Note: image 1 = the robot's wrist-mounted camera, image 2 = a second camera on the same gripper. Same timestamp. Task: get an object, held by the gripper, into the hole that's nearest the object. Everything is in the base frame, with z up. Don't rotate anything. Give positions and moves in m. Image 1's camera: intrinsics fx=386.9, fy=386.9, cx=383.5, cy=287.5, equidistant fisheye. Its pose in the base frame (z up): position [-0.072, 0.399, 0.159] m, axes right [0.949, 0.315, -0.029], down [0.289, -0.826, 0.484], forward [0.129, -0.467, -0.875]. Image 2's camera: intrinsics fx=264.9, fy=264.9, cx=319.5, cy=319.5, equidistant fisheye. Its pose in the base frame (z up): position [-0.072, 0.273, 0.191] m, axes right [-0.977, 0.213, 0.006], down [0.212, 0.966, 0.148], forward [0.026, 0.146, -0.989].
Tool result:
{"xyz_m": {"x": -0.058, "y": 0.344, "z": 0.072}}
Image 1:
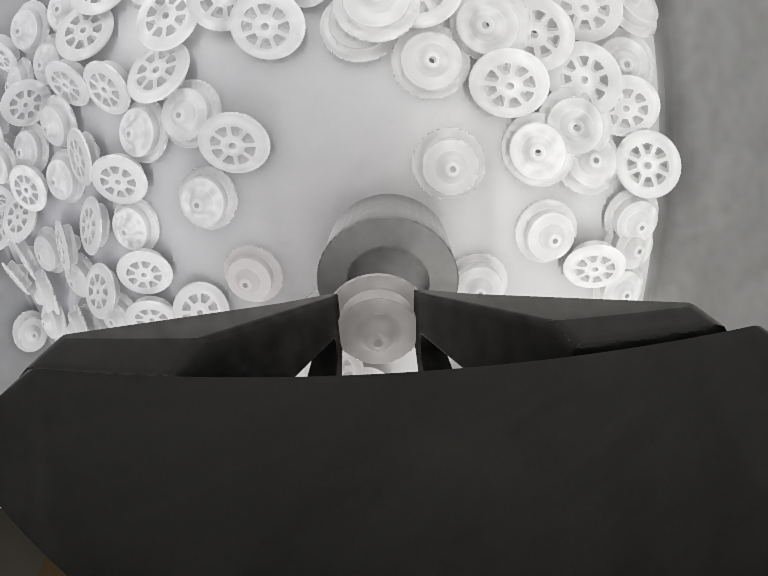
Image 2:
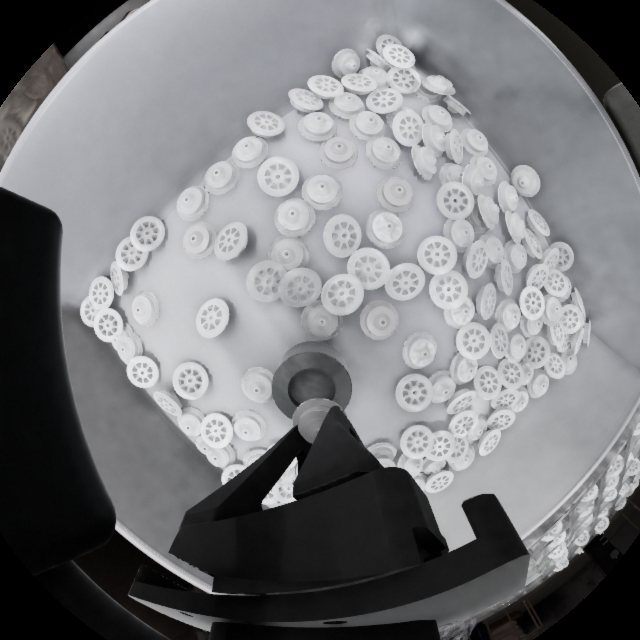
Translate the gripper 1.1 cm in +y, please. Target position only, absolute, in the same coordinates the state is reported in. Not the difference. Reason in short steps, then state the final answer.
Now at {"x": -0.058, "y": 0.344, "z": 0.072}
Move by {"x": 0.000, "y": 0.011, "z": 0.000}
x: -0.058 + 0.000 = -0.058
y: 0.344 + 0.011 = 0.355
z: 0.072 + 0.000 = 0.072
Final answer: {"x": -0.058, "y": 0.355, "z": 0.072}
